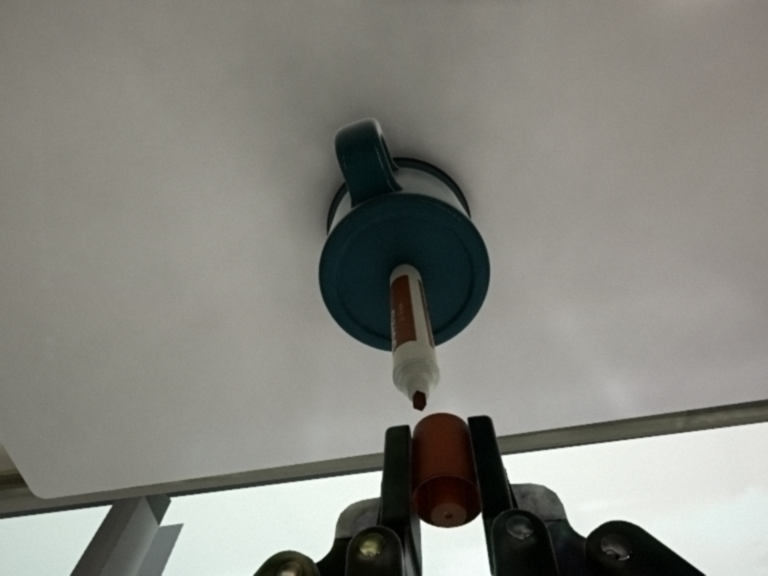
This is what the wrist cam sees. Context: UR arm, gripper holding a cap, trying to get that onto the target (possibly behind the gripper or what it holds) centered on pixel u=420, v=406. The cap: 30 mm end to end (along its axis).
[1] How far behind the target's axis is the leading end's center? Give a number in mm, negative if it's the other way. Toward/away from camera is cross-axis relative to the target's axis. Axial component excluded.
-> 0
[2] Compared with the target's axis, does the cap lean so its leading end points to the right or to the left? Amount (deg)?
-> Right, 3°
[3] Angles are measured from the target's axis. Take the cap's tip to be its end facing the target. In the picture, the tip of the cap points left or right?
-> right
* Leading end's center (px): [441, 435]
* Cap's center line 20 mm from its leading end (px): [445, 485]
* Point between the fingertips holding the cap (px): [442, 444]
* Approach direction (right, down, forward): [-0.01, -0.41, 0.91]
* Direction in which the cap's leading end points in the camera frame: [0.05, -0.40, 0.92]
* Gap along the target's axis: 16 mm
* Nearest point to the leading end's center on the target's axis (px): [423, 438]
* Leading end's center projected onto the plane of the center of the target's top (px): [436, 404]
